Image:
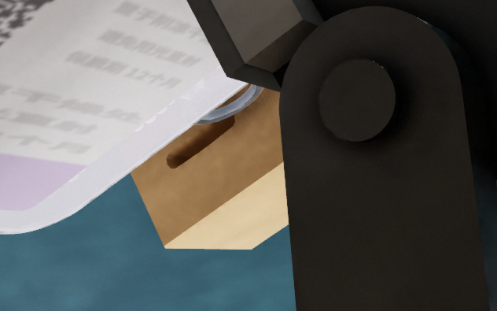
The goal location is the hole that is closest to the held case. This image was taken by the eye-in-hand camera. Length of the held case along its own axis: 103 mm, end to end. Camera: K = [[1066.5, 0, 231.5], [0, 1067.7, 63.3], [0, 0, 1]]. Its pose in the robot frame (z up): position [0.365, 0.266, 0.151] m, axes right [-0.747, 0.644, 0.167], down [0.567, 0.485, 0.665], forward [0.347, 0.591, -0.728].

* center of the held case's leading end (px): (246, 103)
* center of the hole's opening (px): (200, 140)
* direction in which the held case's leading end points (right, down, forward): [0.51, 0.17, 0.84]
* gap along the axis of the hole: 1.8 mm
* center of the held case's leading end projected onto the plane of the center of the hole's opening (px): (252, 104)
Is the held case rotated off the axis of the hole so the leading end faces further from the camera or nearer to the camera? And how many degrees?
0°
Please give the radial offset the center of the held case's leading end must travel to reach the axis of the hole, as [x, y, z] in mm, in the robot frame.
[10.1, -0.1, -0.3]
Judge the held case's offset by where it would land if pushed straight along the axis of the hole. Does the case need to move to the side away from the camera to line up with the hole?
Yes
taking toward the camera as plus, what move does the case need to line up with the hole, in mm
-7.6 mm
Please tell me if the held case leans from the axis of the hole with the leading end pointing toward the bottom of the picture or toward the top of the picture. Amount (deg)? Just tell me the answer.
down, 1°
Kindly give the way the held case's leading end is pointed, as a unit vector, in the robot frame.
[0.01, 0.91, -0.41]
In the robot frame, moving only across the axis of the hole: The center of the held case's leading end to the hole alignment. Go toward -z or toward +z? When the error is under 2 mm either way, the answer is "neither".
neither
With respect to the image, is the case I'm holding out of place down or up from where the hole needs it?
up
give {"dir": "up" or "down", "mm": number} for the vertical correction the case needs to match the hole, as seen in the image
{"dir": "down", "mm": 6.7}
